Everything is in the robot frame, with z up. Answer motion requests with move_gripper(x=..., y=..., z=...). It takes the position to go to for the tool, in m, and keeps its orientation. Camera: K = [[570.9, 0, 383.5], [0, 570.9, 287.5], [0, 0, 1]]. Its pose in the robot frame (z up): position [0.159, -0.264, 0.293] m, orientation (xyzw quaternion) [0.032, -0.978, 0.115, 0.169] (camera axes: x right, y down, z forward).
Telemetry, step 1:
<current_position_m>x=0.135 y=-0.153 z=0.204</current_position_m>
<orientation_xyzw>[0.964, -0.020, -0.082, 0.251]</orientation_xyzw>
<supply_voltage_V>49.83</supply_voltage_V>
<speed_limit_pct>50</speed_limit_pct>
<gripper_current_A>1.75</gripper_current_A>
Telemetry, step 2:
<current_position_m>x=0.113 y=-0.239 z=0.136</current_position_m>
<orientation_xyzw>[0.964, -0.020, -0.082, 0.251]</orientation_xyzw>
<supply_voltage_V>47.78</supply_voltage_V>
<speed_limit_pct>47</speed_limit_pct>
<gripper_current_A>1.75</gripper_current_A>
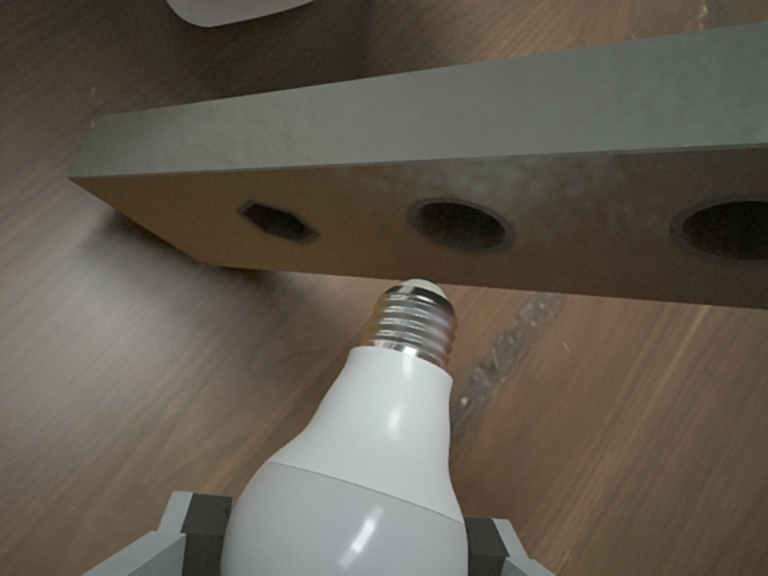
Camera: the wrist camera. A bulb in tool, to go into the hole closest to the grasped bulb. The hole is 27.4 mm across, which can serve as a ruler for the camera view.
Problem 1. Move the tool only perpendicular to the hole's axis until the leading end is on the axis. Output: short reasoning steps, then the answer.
Now at x=0.113 y=-0.239 z=0.136
Move by x=-0.003 y=0.001 z=0.008
x: 0.113 - 0.003 = 0.110
y: -0.239 + 0.001 = -0.238
z: 0.136 + 0.008 = 0.144
Answer: move_gripper(x=0.110, y=-0.238, z=0.144)
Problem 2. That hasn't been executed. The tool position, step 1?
x=0.135 y=-0.153 z=0.204
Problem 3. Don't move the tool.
move_gripper(x=0.113, y=-0.239, z=0.136)
